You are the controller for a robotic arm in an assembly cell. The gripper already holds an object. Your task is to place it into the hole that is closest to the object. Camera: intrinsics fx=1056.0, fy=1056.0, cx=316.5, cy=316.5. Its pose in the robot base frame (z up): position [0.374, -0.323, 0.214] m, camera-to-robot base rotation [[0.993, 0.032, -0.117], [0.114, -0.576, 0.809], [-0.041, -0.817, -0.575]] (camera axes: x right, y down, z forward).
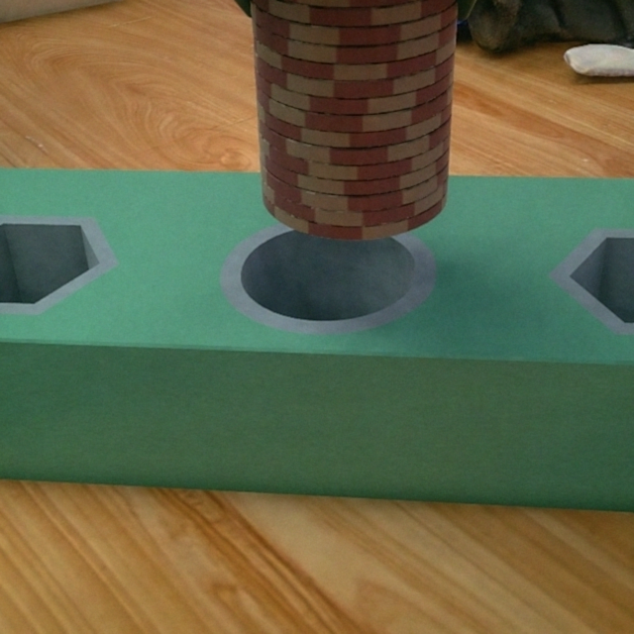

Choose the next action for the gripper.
Shift the object 6.4 mm left and 5.0 mm away from the camera. Then slide it straight in.
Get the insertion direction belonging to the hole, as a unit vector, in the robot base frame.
[0.00, 0.00, -1.00]
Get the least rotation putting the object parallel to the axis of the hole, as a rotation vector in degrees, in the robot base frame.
[0, -1, 0]
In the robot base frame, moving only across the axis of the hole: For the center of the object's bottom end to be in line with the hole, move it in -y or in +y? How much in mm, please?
4.3 mm +y
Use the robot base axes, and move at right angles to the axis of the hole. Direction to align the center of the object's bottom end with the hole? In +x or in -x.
-x
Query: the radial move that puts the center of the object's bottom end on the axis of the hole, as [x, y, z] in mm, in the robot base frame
[-6.9, 4.3, 0.0]
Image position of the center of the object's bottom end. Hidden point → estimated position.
[354, 193]
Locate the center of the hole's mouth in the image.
[328, 269]
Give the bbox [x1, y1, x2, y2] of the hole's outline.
[240, 224, 415, 321]
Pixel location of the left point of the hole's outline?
[239, 272]
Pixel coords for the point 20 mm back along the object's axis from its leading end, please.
[354, 105]
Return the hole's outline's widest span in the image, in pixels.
175
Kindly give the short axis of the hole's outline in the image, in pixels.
96
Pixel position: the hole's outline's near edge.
[328, 321]
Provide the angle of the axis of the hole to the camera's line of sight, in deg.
57.4
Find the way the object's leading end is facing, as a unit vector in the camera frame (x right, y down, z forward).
[0.02, 0.82, 0.57]
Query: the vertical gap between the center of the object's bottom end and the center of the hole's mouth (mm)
22.2
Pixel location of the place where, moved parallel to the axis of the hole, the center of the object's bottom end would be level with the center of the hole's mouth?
[356, 280]
